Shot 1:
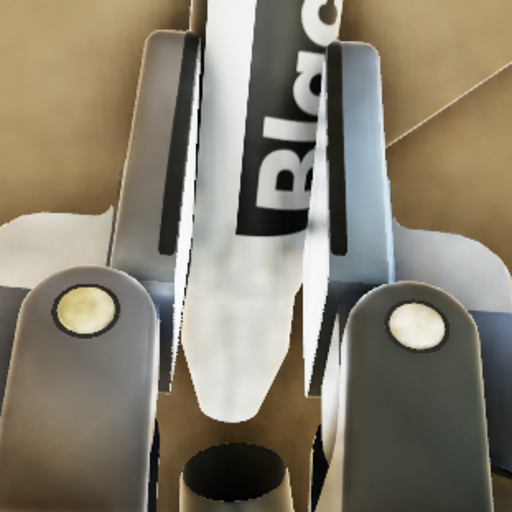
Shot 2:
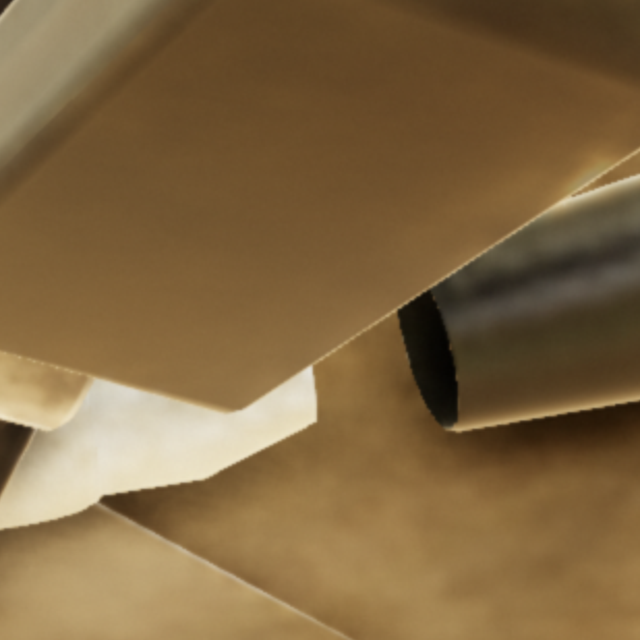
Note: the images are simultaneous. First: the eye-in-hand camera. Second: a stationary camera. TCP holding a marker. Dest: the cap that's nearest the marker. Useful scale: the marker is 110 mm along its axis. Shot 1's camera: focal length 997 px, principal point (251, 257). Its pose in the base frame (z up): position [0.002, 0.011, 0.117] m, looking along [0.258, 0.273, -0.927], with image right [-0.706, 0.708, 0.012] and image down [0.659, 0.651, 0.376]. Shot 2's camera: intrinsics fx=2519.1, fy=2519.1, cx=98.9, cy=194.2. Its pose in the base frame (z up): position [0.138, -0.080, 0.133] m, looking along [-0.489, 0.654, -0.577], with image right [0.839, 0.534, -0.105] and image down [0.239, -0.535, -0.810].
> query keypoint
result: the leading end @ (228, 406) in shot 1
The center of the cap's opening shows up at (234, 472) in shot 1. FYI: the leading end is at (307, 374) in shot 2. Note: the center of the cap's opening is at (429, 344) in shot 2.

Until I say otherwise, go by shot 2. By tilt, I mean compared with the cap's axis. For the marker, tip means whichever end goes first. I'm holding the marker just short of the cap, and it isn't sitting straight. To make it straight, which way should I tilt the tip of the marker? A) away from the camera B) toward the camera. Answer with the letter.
A
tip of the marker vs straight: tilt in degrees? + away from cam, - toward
-5°
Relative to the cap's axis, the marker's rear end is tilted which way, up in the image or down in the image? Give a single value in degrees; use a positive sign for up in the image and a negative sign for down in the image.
6
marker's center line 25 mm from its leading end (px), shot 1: (244, 237)
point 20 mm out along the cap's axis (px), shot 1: (227, 346)
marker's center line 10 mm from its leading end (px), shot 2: (189, 393)
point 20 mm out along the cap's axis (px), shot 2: (203, 403)
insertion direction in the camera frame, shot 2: [0.96, -0.24, 0.15]
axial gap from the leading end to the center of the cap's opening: 10.9 mm
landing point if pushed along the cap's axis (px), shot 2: (430, 342)
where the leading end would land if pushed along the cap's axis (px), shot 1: (232, 473)
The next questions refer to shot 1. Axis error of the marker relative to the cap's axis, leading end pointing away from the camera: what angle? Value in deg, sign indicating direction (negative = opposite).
1
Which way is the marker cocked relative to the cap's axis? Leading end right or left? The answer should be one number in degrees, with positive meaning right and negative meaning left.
-7
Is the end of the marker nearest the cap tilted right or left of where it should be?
left
